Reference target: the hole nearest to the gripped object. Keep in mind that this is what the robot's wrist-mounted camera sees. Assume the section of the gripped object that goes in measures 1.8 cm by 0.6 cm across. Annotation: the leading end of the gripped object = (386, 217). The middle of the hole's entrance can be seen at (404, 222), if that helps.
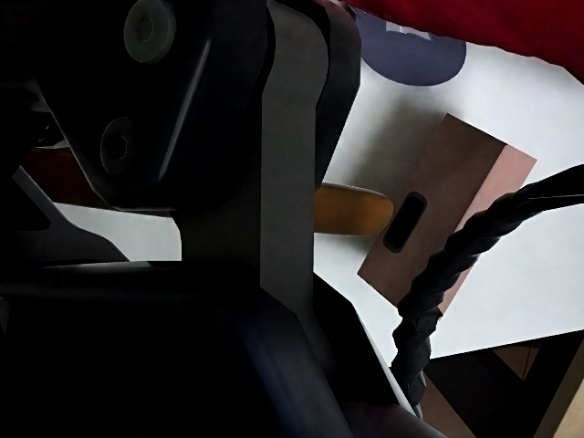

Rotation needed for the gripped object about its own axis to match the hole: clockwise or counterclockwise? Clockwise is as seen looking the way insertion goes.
Counterclockwise
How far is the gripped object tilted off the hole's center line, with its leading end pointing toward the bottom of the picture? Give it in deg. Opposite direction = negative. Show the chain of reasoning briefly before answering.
Leading end at (386, 217)
50 mm back along its center line: (290, 202)
If it were straight, that would be at (292, 189)
The difference has a component of 12.6 px toward the bottom of the picture
At about 3.13 px/mm, that's 12.6 / 3.13 = 4.0 mm
Its back end leans asin(4.0 / 50) = 5° that way, so its leading end points toward the top of the picture
=> -5
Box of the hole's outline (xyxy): [386, 195, 423, 248]
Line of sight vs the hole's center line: 37°
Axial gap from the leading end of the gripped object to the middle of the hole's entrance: 11.1 mm
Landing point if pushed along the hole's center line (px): (404, 222)
